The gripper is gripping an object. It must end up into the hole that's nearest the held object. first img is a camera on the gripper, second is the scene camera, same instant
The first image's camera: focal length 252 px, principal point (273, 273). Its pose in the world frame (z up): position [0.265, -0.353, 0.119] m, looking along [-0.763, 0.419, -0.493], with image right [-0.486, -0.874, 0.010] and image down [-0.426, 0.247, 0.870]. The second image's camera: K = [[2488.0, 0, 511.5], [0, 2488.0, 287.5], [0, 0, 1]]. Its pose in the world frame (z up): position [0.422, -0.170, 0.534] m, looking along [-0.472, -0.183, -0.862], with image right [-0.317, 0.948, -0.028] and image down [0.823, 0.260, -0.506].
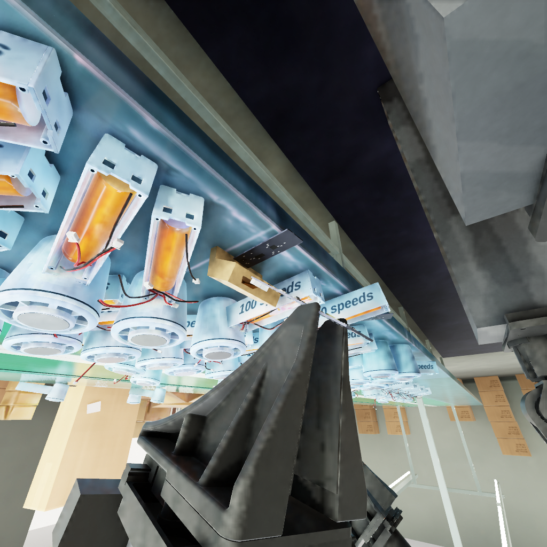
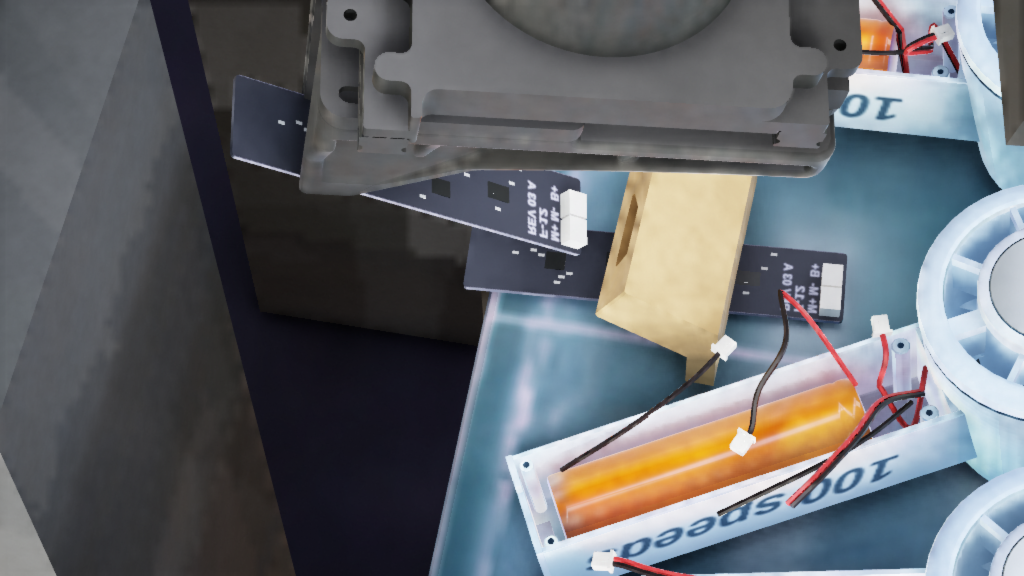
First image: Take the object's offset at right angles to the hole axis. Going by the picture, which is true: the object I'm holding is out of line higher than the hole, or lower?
higher

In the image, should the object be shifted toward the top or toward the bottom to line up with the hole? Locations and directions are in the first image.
Toward the bottom

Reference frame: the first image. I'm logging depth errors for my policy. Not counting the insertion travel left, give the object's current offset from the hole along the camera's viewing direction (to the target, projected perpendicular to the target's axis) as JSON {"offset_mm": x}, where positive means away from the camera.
{"offset_mm": -1.4}

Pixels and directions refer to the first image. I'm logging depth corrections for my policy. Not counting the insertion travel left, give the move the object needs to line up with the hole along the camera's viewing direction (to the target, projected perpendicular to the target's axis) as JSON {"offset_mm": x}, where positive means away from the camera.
{"offset_mm": 1.4}

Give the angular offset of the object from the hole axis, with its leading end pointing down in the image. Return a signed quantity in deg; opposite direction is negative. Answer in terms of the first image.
-7

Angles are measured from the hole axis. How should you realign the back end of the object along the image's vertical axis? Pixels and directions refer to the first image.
Tilt it up

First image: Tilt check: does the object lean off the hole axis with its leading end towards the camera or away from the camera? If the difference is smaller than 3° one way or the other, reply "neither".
Away

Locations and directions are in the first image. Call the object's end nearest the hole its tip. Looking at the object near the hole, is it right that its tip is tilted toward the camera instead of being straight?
No
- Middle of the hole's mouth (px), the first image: (250, 283)
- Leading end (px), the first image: (260, 284)
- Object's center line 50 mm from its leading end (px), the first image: (299, 305)
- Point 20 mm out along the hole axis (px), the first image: (269, 288)
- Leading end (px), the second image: (584, 215)
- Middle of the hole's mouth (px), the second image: (629, 226)
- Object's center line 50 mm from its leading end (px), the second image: (407, 162)
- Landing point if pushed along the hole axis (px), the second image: (625, 234)
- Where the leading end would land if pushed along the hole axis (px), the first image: (249, 281)
